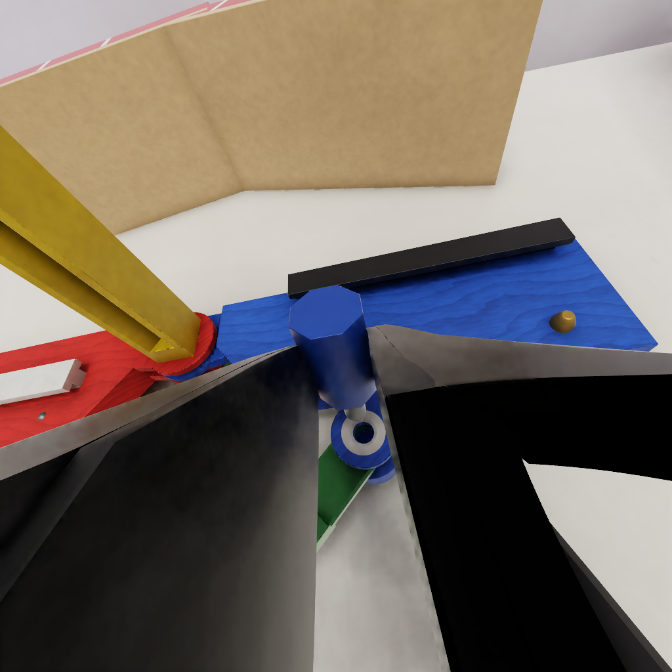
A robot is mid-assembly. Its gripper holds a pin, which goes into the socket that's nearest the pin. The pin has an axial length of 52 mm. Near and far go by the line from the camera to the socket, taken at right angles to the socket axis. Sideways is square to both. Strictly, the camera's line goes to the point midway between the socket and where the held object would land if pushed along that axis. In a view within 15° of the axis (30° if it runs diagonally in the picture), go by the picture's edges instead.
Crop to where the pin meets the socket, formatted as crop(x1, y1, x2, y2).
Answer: crop(290, 360, 400, 470)
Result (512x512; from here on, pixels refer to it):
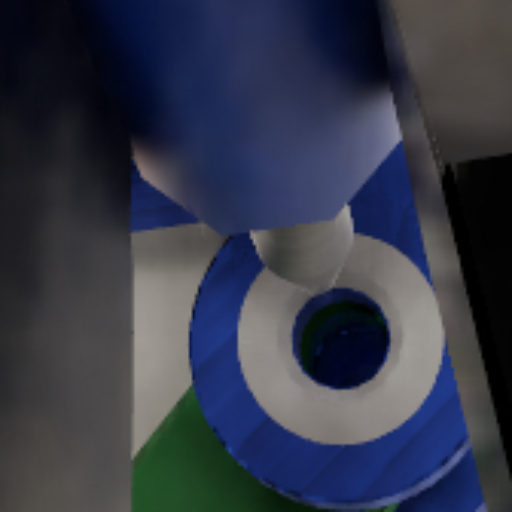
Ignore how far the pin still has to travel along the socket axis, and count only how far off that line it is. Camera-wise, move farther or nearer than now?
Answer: Nearer
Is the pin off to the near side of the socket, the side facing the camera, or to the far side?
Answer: far
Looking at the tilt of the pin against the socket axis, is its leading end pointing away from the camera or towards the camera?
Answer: Towards
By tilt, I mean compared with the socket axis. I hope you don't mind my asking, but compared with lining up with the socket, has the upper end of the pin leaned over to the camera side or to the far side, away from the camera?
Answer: Far side
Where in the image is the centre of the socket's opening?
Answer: (339, 334)
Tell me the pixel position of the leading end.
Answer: (317, 280)
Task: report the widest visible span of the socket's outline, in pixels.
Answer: 114
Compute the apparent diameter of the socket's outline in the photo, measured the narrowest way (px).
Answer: 110
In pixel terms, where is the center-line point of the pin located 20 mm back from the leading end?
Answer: (274, 136)
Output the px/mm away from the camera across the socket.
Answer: 13.2
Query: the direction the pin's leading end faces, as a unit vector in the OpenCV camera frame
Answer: [0.19, 0.66, 0.72]
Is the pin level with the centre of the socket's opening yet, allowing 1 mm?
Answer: No
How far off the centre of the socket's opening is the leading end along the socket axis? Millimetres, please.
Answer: 7 mm
